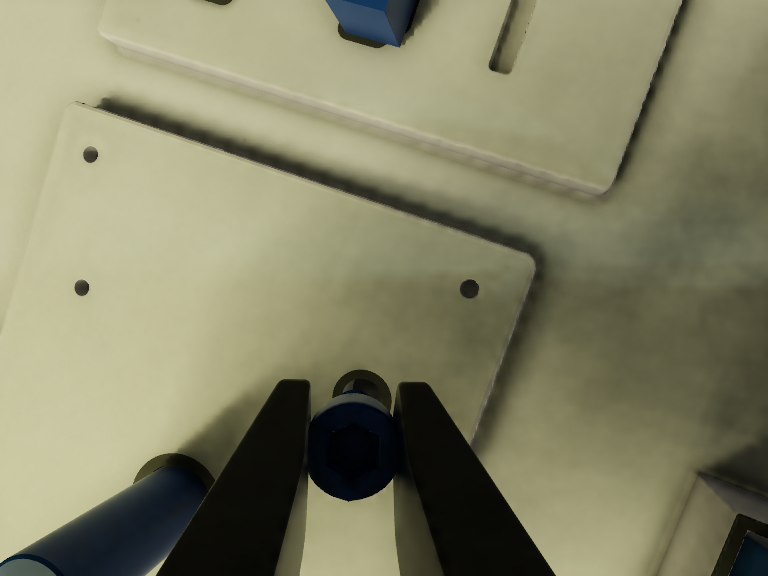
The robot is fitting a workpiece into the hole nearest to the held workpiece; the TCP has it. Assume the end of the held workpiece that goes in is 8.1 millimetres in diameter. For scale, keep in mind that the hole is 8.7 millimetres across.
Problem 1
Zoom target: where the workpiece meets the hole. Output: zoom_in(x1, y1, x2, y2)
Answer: zoom_in(200, 310, 450, 560)
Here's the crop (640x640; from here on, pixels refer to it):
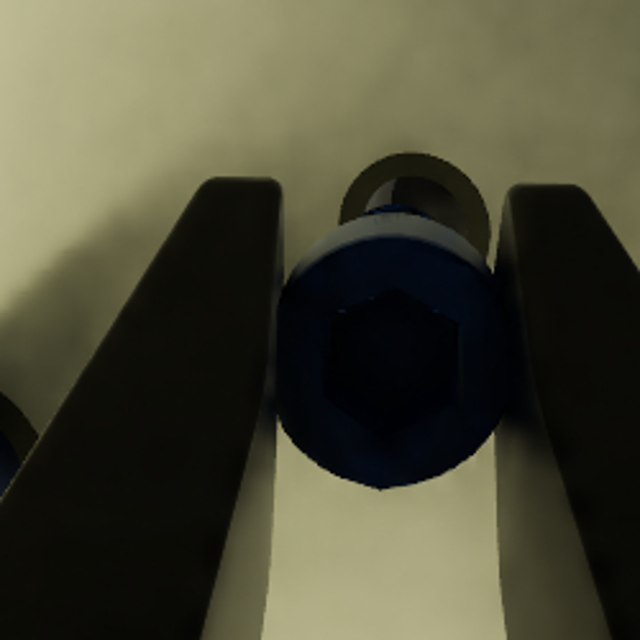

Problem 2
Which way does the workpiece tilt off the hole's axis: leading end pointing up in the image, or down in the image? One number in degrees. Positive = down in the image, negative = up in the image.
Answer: 4

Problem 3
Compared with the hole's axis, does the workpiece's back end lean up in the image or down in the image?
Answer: Up

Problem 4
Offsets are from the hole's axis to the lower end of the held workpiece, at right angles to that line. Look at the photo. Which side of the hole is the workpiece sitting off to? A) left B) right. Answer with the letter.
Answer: B

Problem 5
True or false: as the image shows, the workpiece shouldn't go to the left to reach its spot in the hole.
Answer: False

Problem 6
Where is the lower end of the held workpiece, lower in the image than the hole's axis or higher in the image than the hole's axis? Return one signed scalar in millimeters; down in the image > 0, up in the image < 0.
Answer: -1.5

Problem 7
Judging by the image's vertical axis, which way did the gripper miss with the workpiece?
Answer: Up

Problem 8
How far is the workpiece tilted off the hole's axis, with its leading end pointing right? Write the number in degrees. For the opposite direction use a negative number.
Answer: -14

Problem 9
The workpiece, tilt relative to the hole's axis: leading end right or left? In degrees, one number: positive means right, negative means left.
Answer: -14

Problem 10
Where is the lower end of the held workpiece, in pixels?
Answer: [394, 261]

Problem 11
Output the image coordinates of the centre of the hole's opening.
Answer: [413, 230]

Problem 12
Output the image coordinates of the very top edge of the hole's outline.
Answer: [413, 175]

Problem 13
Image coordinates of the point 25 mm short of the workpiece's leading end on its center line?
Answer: [391, 346]

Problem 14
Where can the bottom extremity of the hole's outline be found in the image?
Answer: [413, 284]

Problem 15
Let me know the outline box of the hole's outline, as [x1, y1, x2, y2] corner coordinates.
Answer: [360, 176, 466, 284]

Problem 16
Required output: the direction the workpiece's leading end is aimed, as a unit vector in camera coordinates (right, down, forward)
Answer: [-0.05, 0.04, 1.00]

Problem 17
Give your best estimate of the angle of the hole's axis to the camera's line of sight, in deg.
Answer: 18°

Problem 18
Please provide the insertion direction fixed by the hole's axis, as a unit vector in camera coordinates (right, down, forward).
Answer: [0.19, -0.03, 0.98]

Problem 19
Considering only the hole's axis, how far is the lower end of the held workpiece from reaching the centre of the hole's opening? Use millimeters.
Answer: 15.8 mm

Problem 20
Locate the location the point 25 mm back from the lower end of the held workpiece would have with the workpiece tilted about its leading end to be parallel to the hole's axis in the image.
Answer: [279, 377]

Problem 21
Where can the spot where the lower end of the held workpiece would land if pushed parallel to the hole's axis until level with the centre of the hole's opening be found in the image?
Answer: [442, 213]
